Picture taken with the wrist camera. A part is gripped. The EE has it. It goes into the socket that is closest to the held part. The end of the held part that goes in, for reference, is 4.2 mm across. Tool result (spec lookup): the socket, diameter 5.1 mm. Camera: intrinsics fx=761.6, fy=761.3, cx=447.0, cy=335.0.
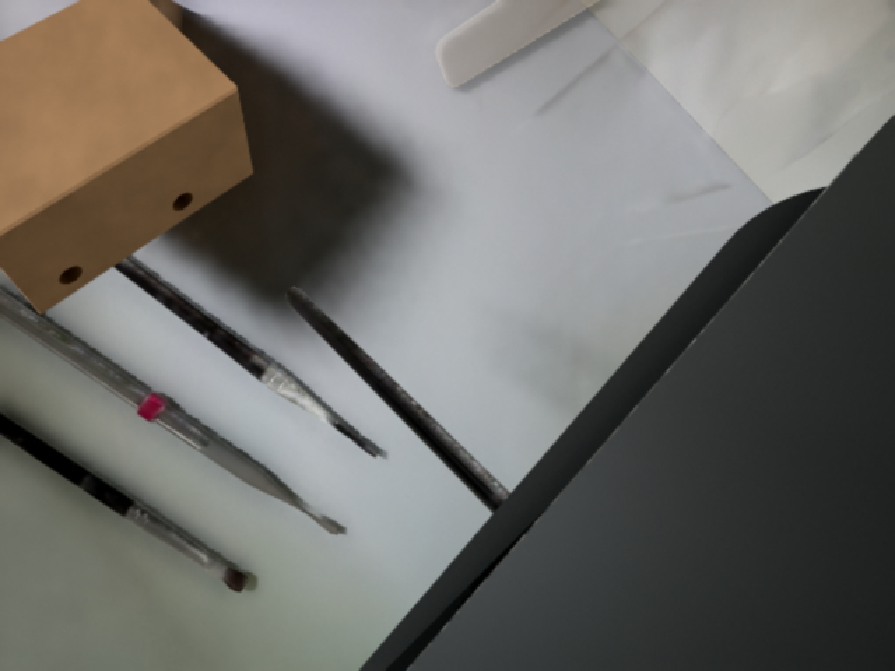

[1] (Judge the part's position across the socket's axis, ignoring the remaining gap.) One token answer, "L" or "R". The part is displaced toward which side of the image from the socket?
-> R
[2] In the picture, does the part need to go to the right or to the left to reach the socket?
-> It needs to go to the left.
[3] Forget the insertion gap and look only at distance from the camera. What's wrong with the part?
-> Too close to the camera.
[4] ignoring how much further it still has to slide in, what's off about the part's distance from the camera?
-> it's too close
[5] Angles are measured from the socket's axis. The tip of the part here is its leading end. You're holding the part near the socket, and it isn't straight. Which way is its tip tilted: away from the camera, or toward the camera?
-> away
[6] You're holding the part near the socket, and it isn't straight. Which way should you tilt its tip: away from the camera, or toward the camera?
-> toward
